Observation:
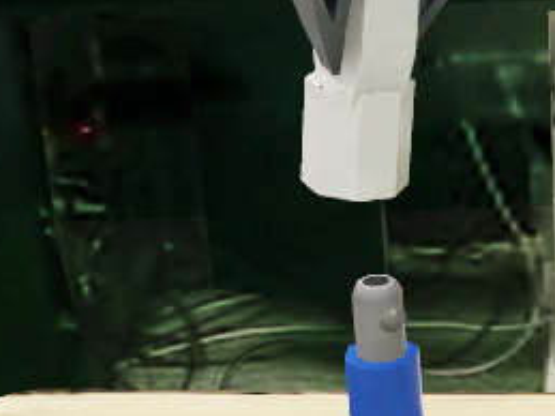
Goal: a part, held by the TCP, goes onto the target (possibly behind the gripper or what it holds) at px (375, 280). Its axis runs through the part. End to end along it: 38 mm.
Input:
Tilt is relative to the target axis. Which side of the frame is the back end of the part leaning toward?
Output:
Right

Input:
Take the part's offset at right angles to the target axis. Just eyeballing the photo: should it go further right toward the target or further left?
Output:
It should go further right.

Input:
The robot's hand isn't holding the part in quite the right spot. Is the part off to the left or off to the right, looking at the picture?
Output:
It's off to the left.

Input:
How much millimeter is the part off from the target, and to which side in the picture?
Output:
2.2 mm to the left
